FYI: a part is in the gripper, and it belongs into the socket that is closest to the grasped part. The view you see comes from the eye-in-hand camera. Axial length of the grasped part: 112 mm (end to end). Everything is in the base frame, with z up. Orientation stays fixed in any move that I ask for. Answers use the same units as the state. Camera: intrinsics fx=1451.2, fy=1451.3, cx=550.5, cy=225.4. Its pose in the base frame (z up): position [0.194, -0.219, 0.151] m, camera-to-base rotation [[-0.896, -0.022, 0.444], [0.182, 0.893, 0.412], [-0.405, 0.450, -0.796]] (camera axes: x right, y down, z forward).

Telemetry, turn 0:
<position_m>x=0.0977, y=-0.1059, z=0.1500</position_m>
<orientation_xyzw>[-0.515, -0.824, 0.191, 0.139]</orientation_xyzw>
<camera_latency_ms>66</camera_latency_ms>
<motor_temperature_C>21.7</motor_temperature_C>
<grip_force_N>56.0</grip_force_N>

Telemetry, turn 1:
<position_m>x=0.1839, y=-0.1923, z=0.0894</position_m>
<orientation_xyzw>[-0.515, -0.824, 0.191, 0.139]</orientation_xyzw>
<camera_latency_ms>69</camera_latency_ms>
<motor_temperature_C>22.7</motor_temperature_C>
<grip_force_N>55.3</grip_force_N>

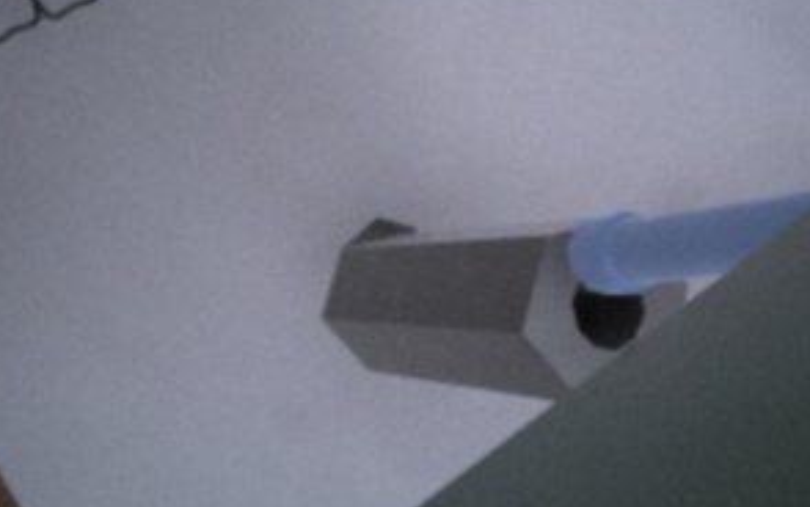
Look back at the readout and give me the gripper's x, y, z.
x=0.1839, y=-0.1923, z=0.0894
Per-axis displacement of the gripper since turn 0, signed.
x=0.0862, y=-0.0864, z=-0.0606
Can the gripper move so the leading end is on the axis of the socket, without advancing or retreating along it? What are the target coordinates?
x=0.1817, y=-0.1867, z=0.0895
